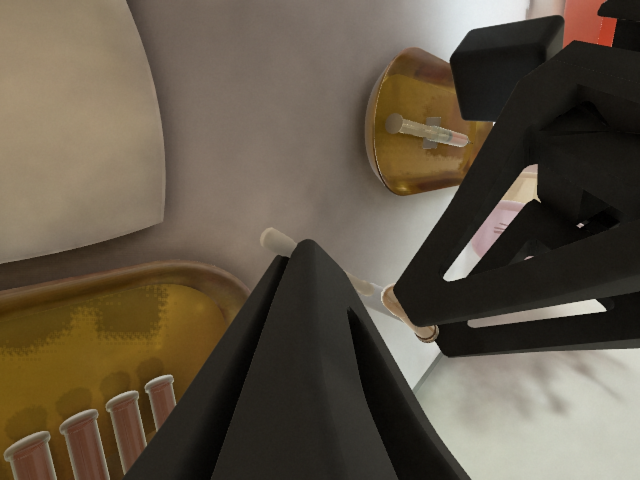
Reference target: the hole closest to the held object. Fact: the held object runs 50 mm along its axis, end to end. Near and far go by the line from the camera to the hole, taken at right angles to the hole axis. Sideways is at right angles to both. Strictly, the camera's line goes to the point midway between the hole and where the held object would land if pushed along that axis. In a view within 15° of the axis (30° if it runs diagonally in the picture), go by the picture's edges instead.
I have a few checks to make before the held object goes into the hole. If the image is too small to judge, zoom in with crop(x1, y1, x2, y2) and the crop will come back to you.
crop(320, 240, 420, 340)
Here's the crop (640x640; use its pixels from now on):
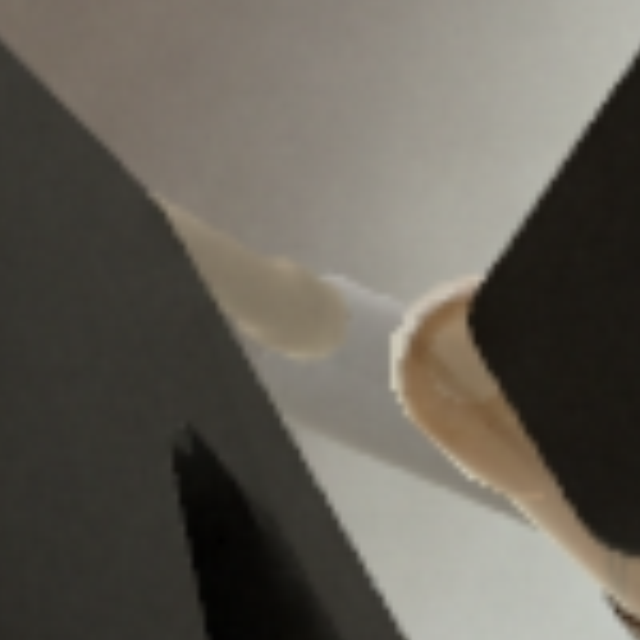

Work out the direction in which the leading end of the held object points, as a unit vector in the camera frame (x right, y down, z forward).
[0.48, 0.32, 0.82]

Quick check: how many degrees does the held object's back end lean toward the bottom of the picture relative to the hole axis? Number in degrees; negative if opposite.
4.5

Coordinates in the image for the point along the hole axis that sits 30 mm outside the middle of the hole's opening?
[189, 87]

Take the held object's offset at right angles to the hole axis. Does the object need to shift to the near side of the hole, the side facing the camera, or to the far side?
near

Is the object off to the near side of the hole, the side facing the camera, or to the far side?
far

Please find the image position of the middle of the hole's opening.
[474, 358]

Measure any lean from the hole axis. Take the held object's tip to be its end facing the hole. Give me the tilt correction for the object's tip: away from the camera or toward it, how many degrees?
Toward the camera, 13.5°

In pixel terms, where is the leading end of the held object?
[310, 319]

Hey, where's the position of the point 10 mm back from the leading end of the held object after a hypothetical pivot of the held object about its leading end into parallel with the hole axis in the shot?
[211, 235]

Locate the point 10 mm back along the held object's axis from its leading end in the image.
[233, 279]

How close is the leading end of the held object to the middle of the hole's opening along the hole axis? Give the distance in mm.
10.0 mm

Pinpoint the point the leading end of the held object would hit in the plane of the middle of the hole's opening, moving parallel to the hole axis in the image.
[395, 393]

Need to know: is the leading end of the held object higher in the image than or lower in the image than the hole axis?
Lower

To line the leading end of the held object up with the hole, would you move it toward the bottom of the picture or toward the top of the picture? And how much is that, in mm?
Up, 4.1 mm
